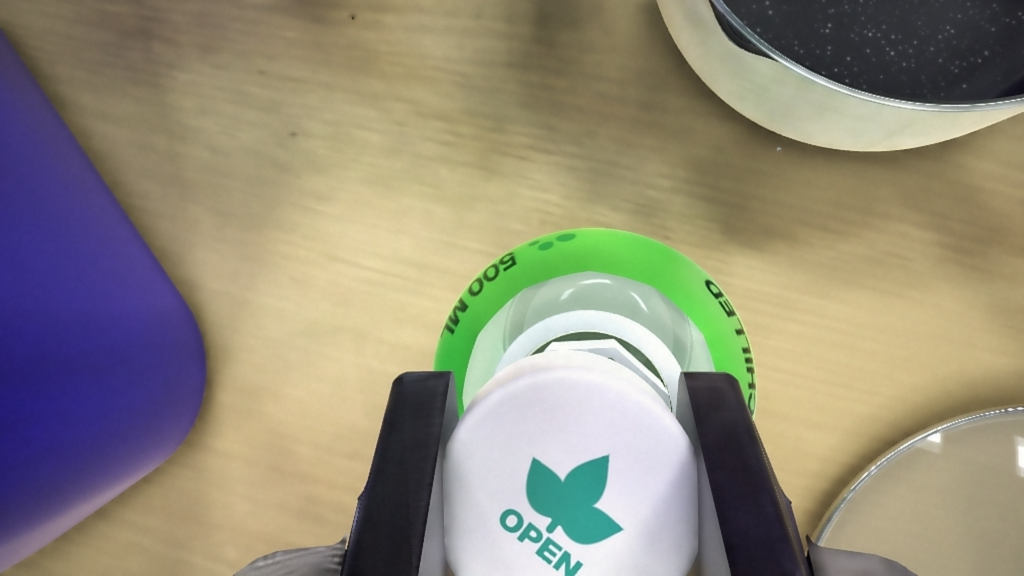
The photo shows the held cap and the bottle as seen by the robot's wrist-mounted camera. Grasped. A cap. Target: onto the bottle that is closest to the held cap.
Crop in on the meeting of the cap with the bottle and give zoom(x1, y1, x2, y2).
zoom(300, 166, 710, 576)
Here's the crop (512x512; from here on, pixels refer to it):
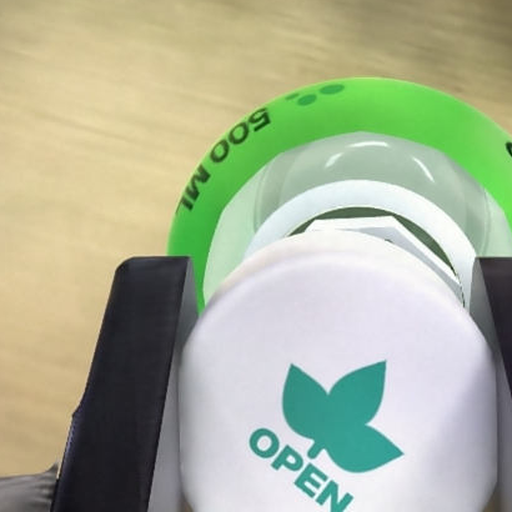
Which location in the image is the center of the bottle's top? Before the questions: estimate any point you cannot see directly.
(356, 334)
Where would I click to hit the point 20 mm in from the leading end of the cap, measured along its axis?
(335, 419)
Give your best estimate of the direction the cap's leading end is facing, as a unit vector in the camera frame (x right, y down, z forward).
[0.05, 0.00, 1.00]
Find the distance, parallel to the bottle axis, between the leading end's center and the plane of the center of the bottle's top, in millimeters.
Hard to tell when looking along the axis: probably 0 to 9 mm. A side view would help.
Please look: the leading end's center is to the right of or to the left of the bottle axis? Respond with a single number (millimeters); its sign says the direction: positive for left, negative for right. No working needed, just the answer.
2.4
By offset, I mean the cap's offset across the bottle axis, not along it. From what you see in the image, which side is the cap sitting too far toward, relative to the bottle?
The left
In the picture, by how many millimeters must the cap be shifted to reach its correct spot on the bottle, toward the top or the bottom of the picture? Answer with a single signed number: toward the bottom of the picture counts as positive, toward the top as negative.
-3.3 mm
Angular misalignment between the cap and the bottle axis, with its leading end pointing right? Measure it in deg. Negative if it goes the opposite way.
-3.4
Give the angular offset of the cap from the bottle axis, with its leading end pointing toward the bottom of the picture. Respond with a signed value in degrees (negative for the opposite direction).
0.3
